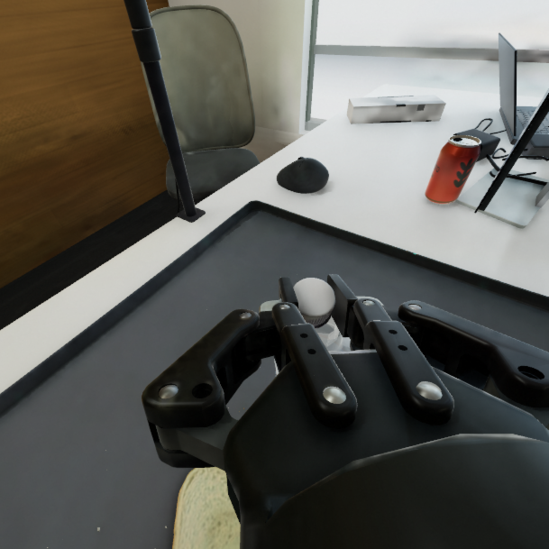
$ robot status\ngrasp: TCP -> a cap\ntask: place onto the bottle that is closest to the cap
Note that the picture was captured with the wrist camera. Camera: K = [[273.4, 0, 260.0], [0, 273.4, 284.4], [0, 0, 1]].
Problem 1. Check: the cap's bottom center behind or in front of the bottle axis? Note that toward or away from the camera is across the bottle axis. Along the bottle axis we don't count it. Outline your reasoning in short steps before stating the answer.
Bottom at (309,308), bottle at (323,321)
Gap along the axis ≈ 7.1 mm
Pushed straight on, it lands at (308,315)
Its miss has a component of 3.2 px away from the viewer
Scale that way ≈ 1.28 px/mm
Offset = 3.2 / 1.28 = 2.5 mm
Answer: behind
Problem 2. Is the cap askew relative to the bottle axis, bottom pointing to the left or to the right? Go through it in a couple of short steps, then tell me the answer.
Bottom at (309,308)
10 mm back along its center line: (311,301)
If it were straight, that would be at (310,298)
The difference has a component of 1.7 px to the right
At about 1.73 px/mm, that's 1.7 / 1.73 = 1.0 mm
Its rear end leans asin(1.0 / 10) = 6° that way, so its bottom points to the left
Answer: left
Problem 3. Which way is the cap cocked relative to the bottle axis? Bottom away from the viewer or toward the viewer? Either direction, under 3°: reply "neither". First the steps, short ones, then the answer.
Bottom at (309,308)
10 mm back along its center line: (311,301)
If it were straight, that would be at (310,298)
The difference has a component of 2.5 px toward the viewer
At about 1.3 px/mm, that's 2.5 / 1.3 = 1.9 mm
Its rear end leans asin(1.9 / 10) = 11° that way, so its bottom points away from the viewer
Answer: away
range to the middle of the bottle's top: 17.7 cm
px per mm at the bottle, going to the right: 1.7
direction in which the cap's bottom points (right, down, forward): [0.01, 0.51, 0.86]
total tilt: 13°
